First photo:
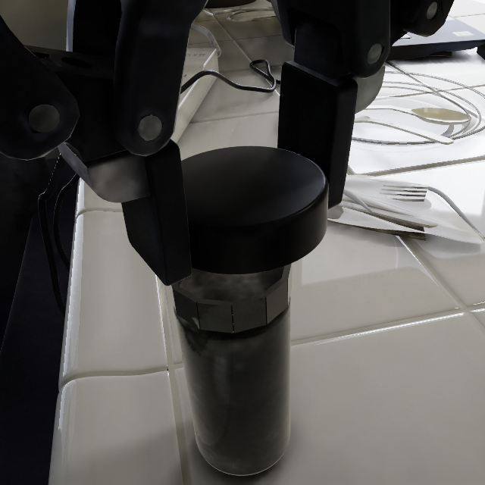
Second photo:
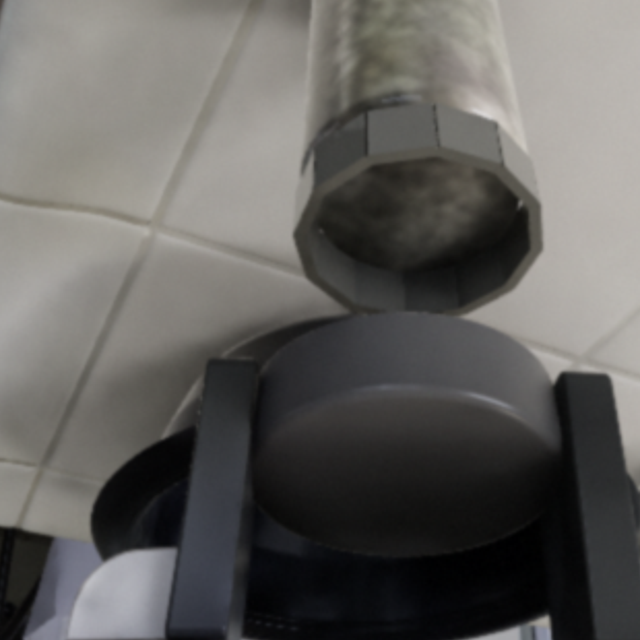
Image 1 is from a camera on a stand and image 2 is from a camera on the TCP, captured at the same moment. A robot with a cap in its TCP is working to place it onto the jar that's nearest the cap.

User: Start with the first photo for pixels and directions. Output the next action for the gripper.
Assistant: Move the cap 5 mm left and 12 mm away from the camera. Then guide it straight on.
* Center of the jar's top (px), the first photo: (228, 263)
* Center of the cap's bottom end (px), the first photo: (242, 223)
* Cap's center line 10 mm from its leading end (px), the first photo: (239, 191)
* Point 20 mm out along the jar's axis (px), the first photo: (224, 209)
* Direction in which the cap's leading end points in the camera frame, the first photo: [0.07, 0.82, 0.57]
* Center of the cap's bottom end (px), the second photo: (402, 407)
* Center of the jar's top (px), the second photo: (419, 243)
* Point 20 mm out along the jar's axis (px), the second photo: (426, 345)
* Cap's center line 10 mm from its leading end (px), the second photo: (404, 466)
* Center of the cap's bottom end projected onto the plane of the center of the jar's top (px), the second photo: (398, 294)
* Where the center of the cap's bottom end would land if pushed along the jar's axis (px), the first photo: (246, 286)
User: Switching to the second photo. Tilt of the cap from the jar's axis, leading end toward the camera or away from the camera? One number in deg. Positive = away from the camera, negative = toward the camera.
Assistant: 1.0
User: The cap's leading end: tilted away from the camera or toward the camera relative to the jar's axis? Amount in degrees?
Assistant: Away, 1.0 degrees
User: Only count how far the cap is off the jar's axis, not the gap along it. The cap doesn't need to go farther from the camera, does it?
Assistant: No, it doesn't.
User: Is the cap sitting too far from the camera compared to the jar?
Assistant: Yes
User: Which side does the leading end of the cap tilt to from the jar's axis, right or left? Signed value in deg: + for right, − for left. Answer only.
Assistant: 0.8
